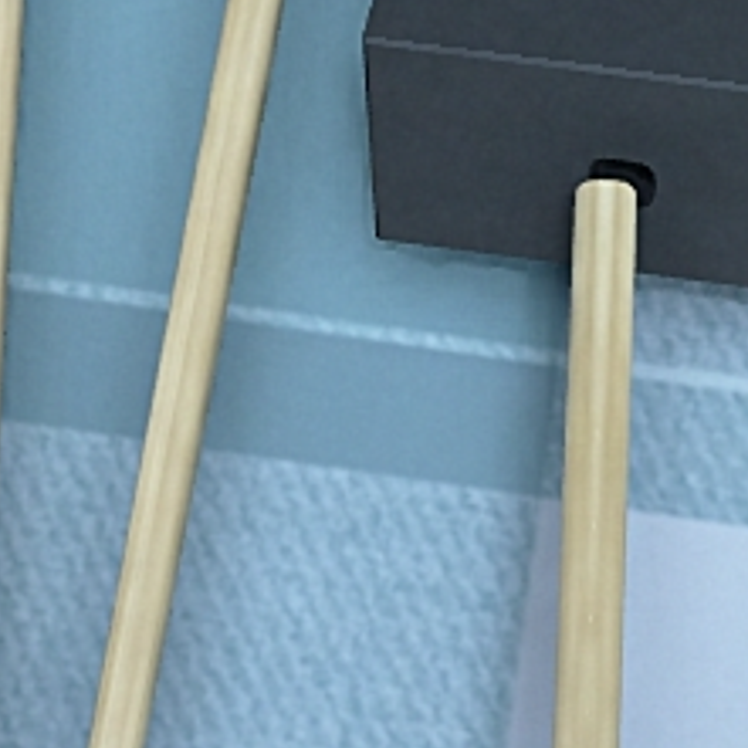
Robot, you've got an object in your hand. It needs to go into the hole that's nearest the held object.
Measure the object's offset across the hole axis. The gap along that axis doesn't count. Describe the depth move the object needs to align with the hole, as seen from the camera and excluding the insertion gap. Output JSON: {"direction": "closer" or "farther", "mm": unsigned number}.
{"direction": "farther", "mm": 6.3}
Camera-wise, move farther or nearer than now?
Farther
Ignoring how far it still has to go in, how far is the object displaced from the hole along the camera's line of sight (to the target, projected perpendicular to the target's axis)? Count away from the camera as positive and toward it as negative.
-6.3 mm
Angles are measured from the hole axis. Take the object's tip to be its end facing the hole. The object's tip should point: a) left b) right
b
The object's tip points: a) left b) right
a
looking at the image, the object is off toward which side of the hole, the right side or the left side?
the left side
